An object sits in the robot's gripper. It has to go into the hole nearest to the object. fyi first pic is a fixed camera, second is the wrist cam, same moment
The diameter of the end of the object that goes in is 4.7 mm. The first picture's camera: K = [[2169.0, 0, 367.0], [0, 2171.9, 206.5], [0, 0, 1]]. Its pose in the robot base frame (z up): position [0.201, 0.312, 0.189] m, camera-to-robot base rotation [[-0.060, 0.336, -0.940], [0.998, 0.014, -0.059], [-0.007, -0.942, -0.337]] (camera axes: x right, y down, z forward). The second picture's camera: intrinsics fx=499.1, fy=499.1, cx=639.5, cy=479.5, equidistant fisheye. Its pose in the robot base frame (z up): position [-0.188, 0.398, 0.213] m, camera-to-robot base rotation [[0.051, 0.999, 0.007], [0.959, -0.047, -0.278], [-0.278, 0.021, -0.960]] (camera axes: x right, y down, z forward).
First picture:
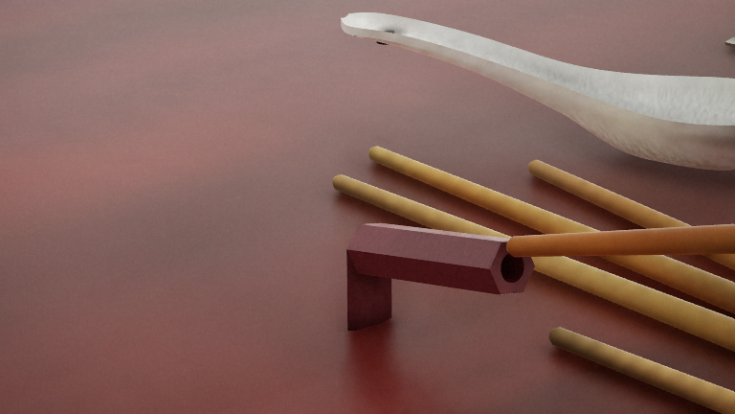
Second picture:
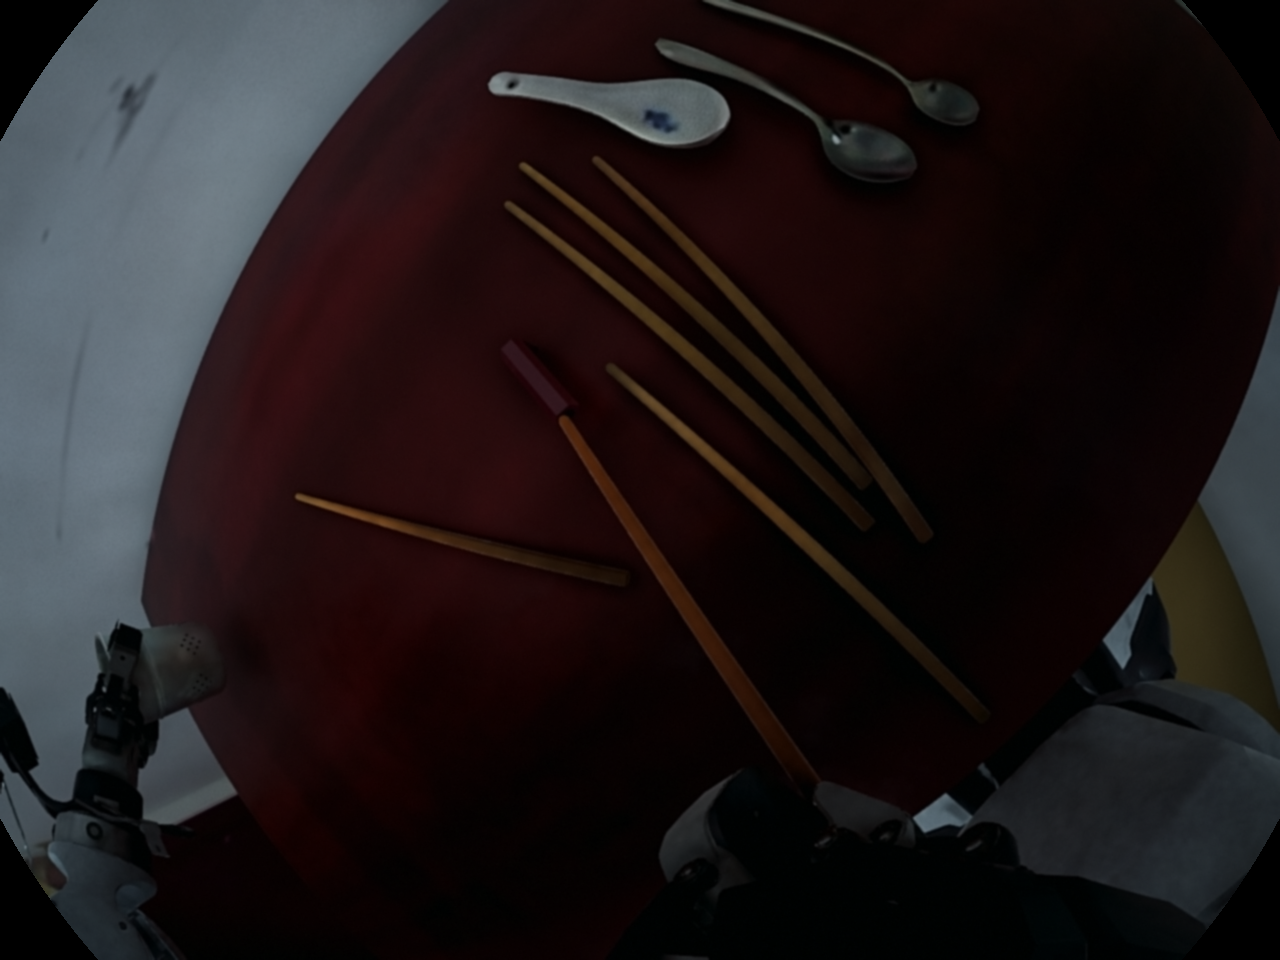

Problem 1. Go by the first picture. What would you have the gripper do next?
Swing the object's rear end 5.3° down in the image and 6.0° farther from the camera, pivoting on its leading end. Shift the object 4 mm down in the image and 3 mm farther from the camera. Then push it straight in.
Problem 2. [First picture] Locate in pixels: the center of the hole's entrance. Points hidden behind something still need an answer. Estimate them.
[512, 267]
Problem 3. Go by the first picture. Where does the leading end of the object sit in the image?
[512, 246]
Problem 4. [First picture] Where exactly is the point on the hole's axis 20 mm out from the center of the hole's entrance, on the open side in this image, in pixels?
[579, 276]
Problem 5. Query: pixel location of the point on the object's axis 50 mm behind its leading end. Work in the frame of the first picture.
[673, 241]
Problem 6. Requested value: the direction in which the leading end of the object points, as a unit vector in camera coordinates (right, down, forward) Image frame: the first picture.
[-0.54, 0.04, 0.84]
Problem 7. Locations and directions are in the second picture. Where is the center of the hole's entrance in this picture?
[568, 415]
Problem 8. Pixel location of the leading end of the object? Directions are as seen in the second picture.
[562, 418]
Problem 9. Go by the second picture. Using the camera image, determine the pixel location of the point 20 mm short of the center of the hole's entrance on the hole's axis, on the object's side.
[596, 448]
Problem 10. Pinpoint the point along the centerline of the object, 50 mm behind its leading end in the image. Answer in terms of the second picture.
[624, 513]
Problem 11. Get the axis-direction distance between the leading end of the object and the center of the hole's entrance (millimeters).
2 mm
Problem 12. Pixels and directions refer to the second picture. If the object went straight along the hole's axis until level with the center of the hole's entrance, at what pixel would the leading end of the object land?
[559, 414]
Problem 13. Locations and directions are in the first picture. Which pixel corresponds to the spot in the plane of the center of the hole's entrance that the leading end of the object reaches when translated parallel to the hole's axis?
[505, 245]
